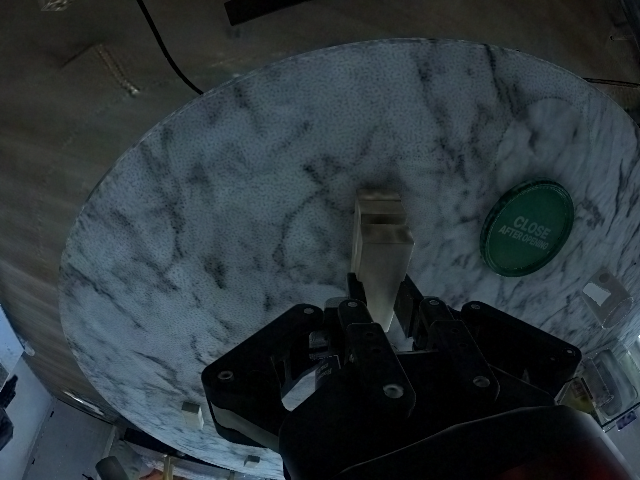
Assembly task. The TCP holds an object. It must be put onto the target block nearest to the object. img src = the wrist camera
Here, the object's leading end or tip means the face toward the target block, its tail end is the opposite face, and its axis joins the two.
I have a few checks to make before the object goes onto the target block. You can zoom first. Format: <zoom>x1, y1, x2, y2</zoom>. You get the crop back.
<zoom>280, 180, 450, 350</zoom>
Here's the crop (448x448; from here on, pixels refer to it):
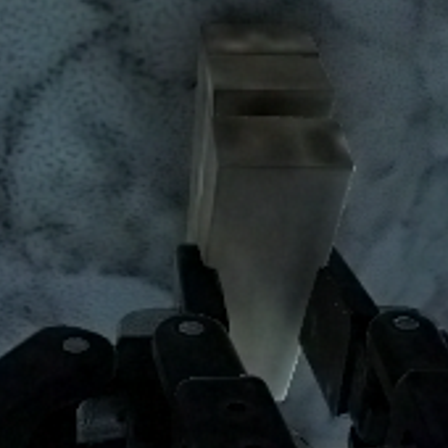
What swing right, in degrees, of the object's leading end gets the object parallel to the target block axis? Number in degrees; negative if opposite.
-2.0
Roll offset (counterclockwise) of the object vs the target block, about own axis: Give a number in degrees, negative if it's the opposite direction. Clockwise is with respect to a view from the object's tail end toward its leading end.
-1.1
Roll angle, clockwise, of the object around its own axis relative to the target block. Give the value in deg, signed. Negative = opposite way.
1.1
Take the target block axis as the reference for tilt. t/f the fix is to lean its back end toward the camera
true
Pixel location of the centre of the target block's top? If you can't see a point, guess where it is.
[256, 236]
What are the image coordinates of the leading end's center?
[250, 253]
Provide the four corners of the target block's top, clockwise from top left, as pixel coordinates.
[211, 87], [338, 88], [288, 347], [189, 350]
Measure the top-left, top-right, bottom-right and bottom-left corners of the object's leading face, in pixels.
[210, 113], [339, 116], [277, 354], [179, 355]
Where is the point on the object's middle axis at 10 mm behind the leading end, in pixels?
[255, 287]
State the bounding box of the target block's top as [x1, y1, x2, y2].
[189, 87, 338, 350]
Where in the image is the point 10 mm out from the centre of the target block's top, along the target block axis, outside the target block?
[263, 266]
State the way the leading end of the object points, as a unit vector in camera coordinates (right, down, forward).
[0.01, -0.64, 0.77]
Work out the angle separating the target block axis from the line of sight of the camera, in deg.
41.5
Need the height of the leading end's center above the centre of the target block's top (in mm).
5.2
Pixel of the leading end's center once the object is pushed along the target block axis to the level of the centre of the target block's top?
[247, 238]
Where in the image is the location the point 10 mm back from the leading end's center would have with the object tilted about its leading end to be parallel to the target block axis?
[256, 284]
